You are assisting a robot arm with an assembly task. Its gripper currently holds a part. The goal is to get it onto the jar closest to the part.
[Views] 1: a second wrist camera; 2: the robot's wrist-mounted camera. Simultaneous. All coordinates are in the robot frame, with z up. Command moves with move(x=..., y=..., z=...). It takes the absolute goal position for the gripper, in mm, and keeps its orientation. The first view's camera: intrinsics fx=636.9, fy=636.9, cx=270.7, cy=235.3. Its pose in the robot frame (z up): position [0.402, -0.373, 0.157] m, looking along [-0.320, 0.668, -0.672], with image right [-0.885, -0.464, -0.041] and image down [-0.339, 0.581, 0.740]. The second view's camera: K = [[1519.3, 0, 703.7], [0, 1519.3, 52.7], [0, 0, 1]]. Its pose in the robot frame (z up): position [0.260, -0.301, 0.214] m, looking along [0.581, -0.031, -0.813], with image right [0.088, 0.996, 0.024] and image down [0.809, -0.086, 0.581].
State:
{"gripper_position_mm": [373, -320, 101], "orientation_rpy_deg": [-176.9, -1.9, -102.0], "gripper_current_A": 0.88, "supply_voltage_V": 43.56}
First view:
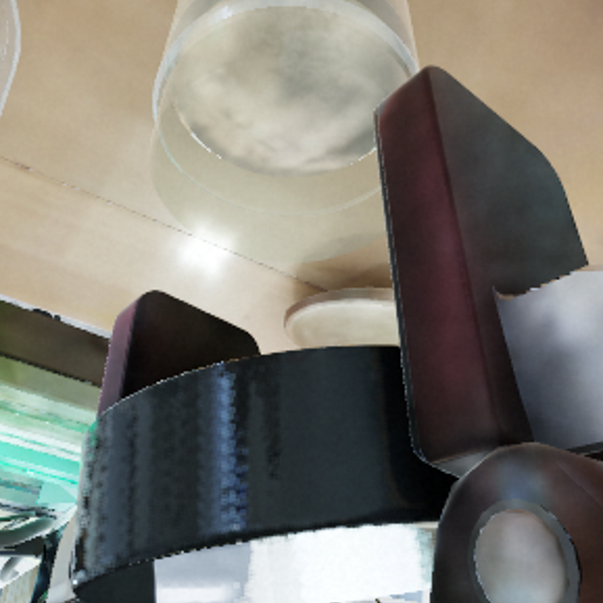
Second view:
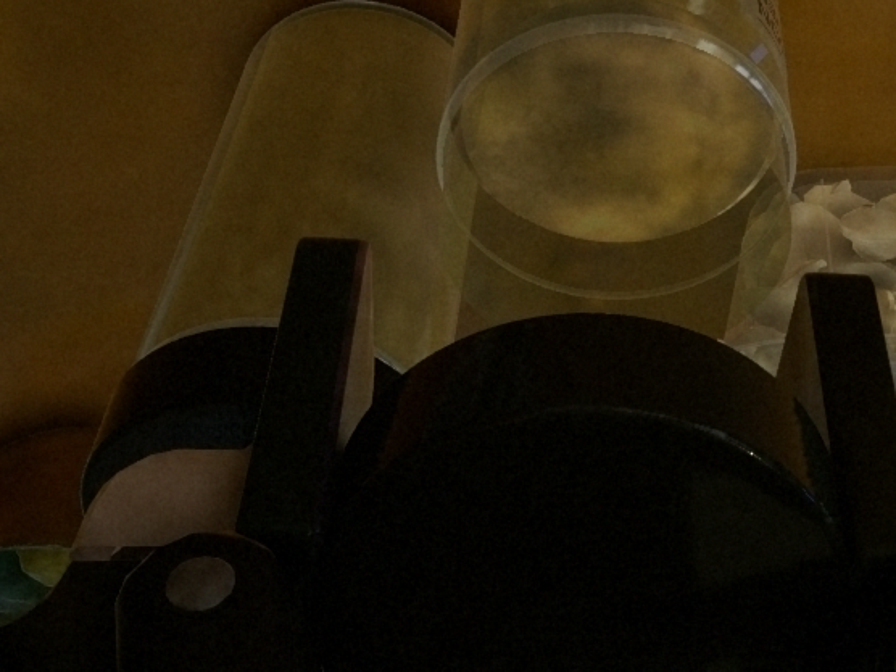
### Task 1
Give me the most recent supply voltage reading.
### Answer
43.56 V
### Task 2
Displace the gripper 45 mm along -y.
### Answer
move(x=373, y=-365, z=101)
